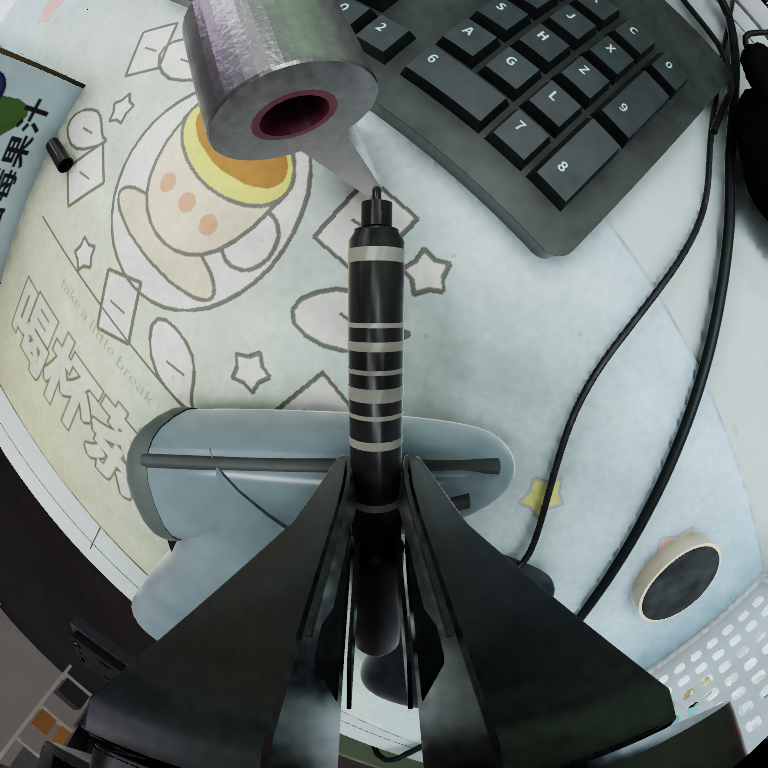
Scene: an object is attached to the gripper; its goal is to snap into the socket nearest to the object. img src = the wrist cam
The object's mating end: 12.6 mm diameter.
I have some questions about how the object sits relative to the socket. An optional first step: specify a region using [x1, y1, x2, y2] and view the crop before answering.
[130, 50, 470, 390]
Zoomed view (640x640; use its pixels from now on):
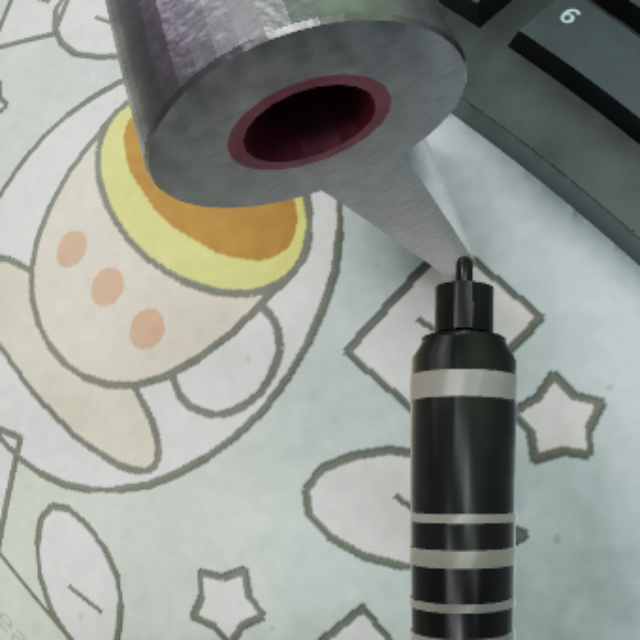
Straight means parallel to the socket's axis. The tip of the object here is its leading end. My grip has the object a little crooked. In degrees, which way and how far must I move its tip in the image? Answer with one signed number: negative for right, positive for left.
20°
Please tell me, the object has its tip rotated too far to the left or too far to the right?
Too far to the right.
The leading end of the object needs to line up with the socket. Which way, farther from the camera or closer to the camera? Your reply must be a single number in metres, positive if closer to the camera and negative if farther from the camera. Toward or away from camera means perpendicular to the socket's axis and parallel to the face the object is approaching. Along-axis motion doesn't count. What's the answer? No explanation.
0.020
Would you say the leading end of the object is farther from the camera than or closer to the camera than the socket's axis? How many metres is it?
0.020 m farther
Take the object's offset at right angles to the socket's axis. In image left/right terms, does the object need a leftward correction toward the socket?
Yes
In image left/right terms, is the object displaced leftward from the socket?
No
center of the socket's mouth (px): [310, 125]
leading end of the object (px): [464, 256]
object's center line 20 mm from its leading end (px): [463, 417]
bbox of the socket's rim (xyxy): [244, 85, 375, 161]
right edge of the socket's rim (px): [375, 100]
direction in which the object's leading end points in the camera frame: [0.01, -0.98, -0.21]
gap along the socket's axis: 0.013 m
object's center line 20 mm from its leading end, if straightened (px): [520, 408]
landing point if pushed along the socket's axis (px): [429, 165]
